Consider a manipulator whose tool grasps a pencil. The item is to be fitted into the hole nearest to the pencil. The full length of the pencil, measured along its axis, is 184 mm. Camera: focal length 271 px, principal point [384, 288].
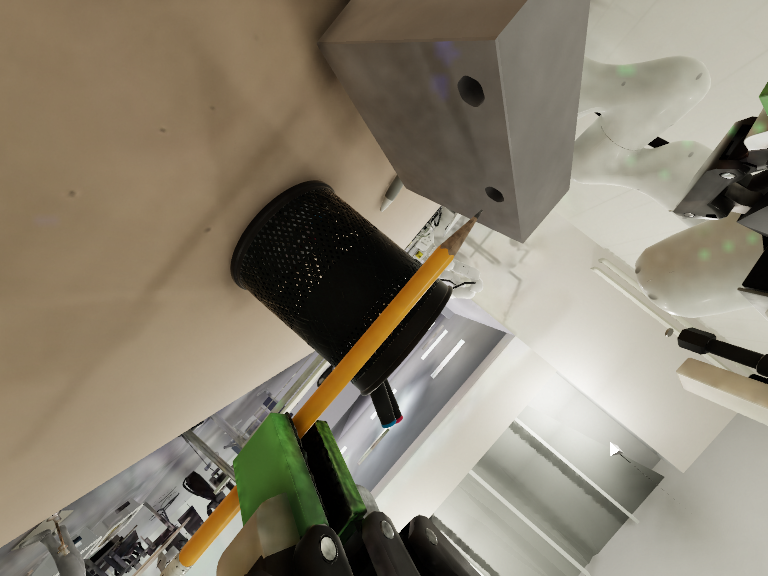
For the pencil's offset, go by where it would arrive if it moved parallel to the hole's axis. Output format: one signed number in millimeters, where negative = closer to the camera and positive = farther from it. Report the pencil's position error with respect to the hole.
2.7

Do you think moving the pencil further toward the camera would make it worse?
No

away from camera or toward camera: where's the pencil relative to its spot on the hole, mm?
away from camera, 2.7 mm
